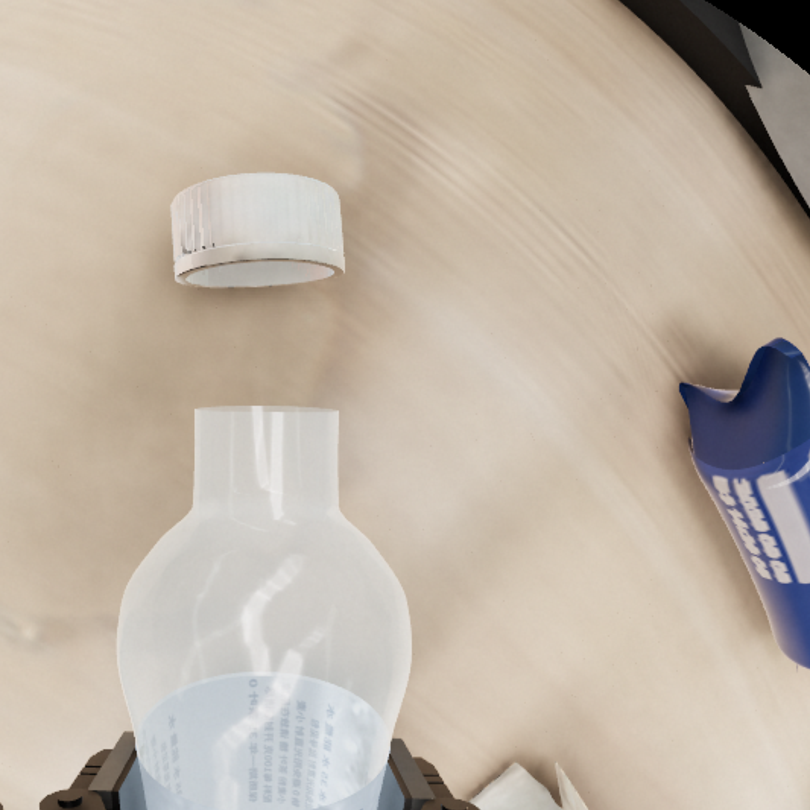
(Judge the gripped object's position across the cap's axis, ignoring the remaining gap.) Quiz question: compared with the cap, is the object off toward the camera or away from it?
Toward it

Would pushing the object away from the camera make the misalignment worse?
No

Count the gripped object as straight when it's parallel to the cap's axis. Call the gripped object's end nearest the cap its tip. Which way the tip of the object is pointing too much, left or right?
It points too much to the right.

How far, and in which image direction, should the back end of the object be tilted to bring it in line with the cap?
3.4° to the right
